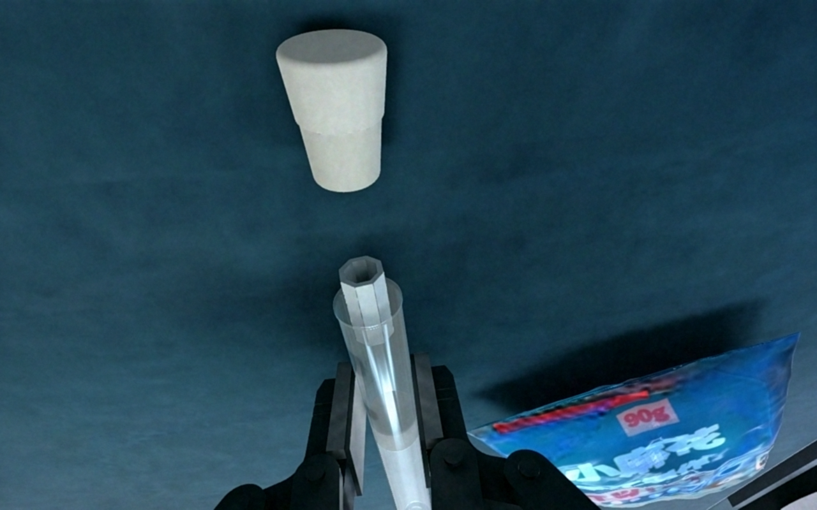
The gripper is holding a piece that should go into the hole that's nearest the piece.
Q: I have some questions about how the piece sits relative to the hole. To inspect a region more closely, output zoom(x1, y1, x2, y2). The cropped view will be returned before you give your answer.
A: zoom(200, 70, 530, 400)
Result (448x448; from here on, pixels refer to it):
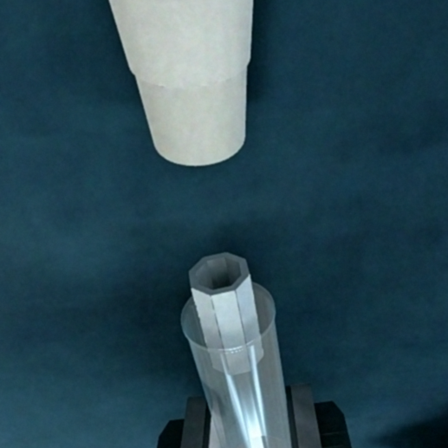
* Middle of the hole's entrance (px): [200, 141]
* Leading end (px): [218, 273]
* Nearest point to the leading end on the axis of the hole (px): [215, 263]
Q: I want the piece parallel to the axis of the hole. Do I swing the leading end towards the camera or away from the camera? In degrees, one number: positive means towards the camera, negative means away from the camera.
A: 4
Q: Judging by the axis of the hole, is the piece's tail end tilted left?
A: No
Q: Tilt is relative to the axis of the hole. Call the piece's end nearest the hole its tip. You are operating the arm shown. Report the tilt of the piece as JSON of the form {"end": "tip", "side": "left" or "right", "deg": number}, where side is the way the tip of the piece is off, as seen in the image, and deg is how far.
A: {"end": "tip", "side": "left", "deg": 4}
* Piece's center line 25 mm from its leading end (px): [237, 354]
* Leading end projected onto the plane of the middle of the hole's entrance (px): [204, 150]
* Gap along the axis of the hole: 0.028 m
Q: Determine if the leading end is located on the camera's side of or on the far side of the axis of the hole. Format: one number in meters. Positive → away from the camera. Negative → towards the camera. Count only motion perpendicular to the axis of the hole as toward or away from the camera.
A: -0.003
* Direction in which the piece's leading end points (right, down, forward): [-0.09, -0.75, -0.65]
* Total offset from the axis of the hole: 0.003 m
